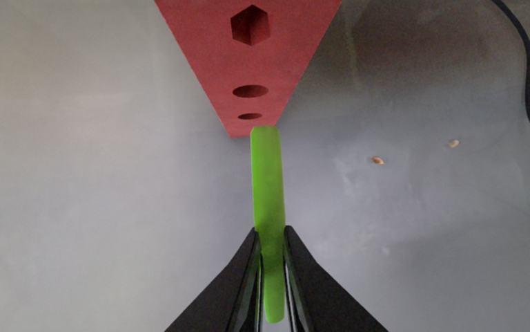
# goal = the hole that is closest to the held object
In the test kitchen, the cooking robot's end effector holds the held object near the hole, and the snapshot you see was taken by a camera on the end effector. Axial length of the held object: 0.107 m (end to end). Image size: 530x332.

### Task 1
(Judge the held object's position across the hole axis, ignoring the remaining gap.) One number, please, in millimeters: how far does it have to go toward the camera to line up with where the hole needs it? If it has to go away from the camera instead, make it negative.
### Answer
-5.4 mm
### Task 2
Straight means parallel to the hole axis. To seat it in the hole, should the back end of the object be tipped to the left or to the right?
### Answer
right
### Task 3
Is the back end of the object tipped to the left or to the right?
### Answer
left
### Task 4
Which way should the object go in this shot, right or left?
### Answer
It should go left.
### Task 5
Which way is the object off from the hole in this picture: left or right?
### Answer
right
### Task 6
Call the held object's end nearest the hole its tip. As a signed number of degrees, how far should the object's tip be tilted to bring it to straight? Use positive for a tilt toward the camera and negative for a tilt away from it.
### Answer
-5°
